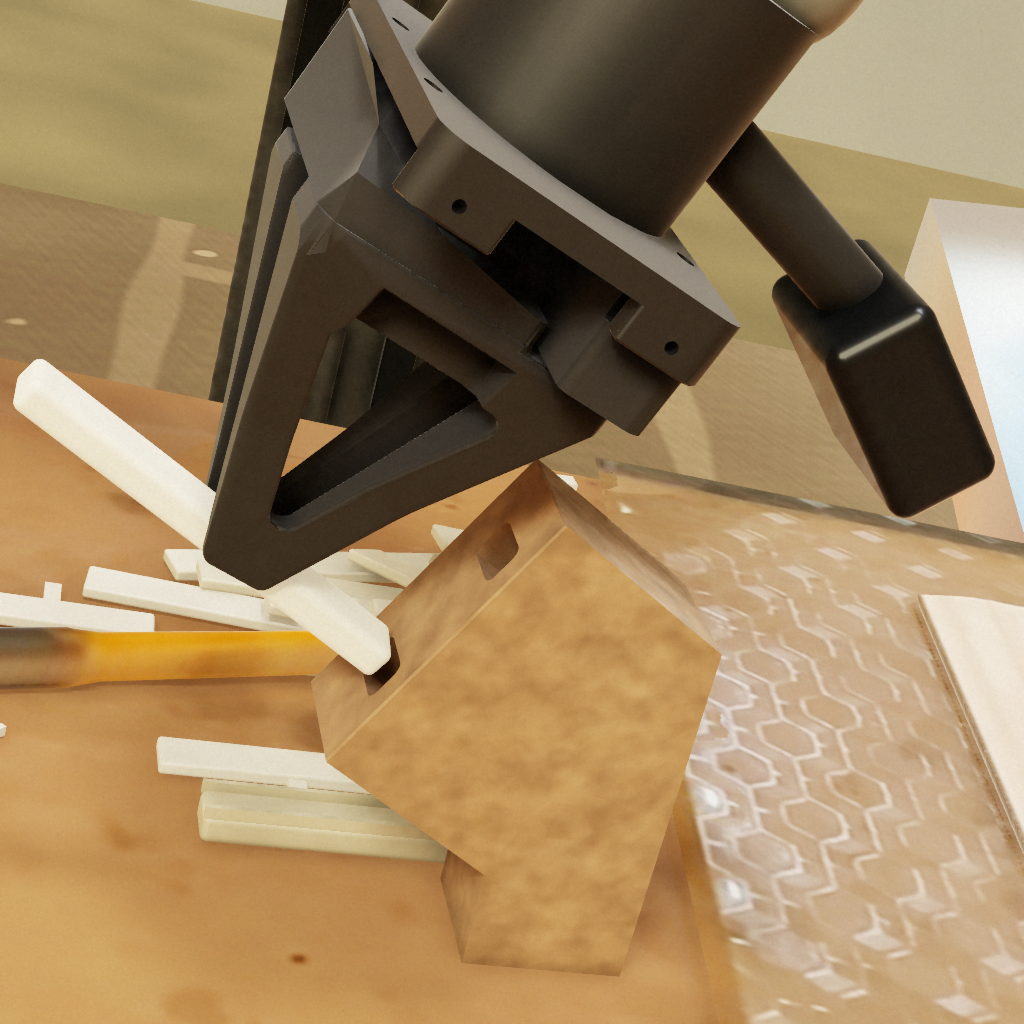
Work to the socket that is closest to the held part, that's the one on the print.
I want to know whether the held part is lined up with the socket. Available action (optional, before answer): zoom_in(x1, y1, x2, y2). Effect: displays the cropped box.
zoom_in(240, 530, 410, 700)
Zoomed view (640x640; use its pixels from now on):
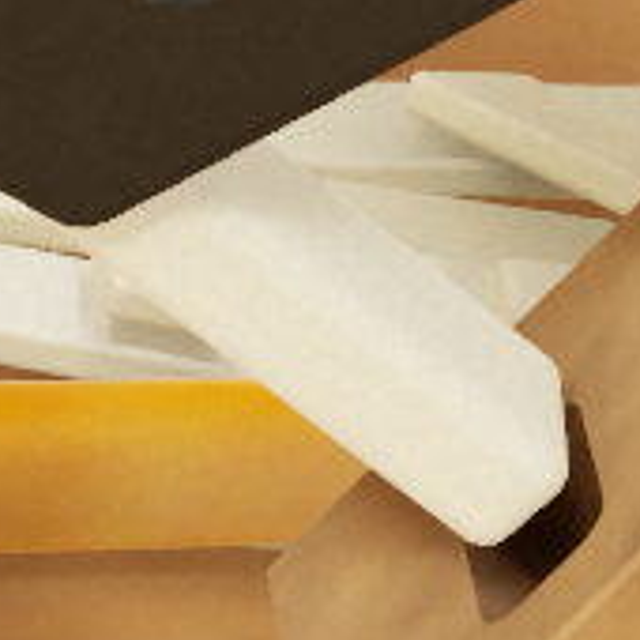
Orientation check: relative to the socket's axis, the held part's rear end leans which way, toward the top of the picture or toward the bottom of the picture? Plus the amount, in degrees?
up, 0.4°
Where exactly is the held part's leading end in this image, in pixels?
(530, 465)
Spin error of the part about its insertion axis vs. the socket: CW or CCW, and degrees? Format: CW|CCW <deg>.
CW 6.4
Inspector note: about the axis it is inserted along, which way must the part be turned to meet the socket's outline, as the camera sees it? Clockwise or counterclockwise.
counterclockwise
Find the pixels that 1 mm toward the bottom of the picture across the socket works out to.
18.7
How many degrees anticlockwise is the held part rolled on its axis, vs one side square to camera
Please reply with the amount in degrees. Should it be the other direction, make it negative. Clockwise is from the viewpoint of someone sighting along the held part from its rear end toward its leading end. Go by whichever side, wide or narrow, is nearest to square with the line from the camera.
-25.3
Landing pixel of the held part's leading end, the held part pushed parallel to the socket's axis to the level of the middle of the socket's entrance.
(548, 478)
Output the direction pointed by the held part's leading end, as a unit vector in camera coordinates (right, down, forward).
[0.69, 0.58, 0.44]
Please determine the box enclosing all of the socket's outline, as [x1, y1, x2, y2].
[455, 389, 608, 638]
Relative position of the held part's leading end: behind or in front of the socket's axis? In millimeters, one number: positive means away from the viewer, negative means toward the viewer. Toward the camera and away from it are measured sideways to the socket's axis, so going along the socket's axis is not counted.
0.8
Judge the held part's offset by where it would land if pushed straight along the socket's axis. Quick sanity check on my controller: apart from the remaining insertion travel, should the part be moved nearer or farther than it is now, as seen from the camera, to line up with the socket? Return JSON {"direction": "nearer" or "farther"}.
{"direction": "nearer"}
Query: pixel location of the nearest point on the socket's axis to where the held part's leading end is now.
(512, 498)
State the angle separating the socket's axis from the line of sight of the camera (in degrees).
64.5°
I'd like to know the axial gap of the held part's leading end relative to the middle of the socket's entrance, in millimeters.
1.4 mm
